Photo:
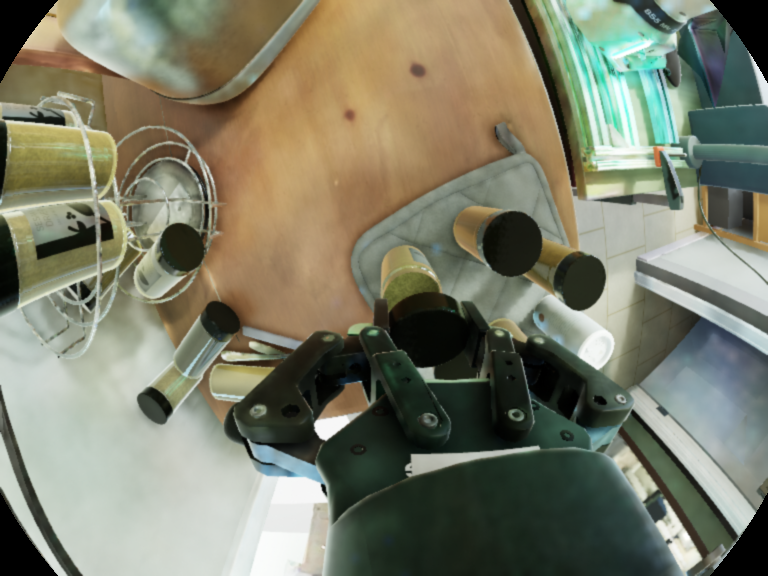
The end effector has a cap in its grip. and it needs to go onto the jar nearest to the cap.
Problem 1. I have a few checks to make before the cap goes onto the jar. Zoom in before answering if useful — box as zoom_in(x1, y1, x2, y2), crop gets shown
zoom_in(350, 230, 520, 400)
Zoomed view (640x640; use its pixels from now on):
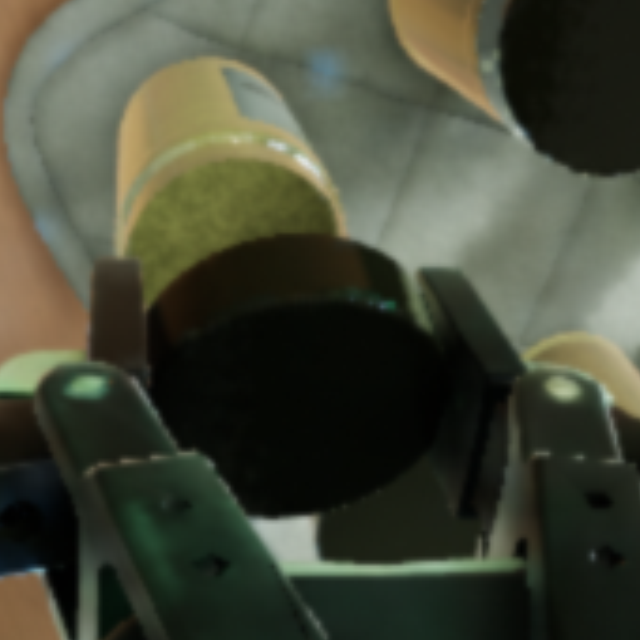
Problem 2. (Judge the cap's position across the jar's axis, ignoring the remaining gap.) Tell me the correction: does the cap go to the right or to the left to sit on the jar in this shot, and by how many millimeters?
To the left, 3.7 millimeters
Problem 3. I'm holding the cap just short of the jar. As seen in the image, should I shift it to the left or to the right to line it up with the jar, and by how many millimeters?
To the left, 3.7 mm
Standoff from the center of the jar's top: 42.9 mm
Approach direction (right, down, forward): [0.01, -0.32, 0.95]
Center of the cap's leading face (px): (283, 353)
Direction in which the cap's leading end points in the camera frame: [-0.04, -0.59, 0.81]
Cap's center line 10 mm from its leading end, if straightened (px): (292, 384)
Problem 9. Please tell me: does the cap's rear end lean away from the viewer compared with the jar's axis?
Yes
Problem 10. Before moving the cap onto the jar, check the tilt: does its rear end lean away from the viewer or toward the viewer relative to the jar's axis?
Away
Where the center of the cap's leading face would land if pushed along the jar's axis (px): (254, 251)
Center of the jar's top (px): (234, 252)
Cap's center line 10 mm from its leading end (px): (293, 402)
